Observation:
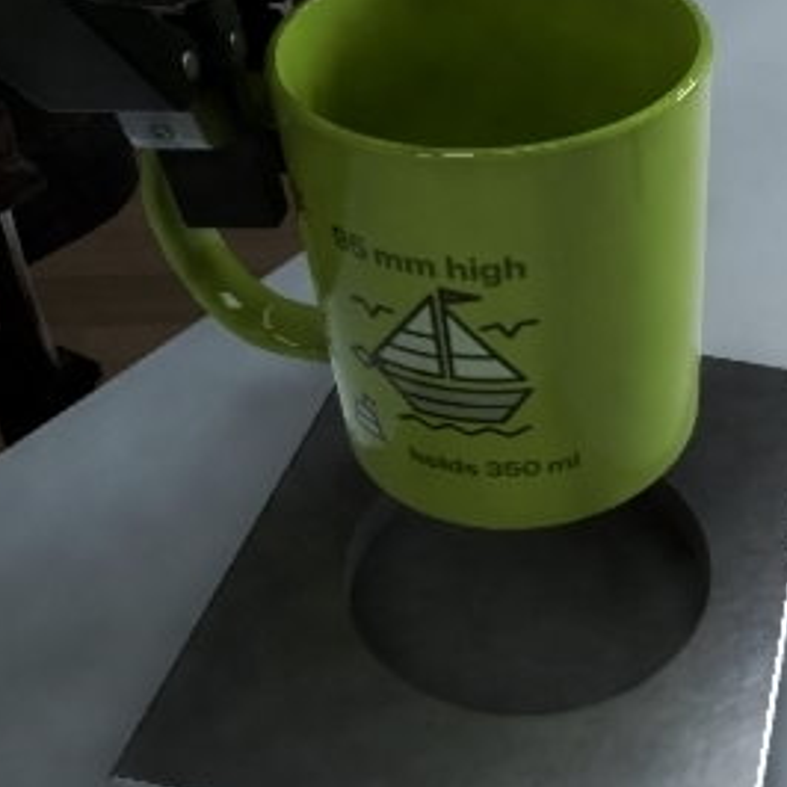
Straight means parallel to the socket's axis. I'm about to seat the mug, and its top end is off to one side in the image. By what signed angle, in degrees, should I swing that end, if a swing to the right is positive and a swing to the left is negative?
3°
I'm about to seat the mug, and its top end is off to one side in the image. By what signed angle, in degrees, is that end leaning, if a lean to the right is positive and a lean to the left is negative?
-3°
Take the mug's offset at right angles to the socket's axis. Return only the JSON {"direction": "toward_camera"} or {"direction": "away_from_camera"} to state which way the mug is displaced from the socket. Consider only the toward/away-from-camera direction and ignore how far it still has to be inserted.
{"direction": "away_from_camera"}
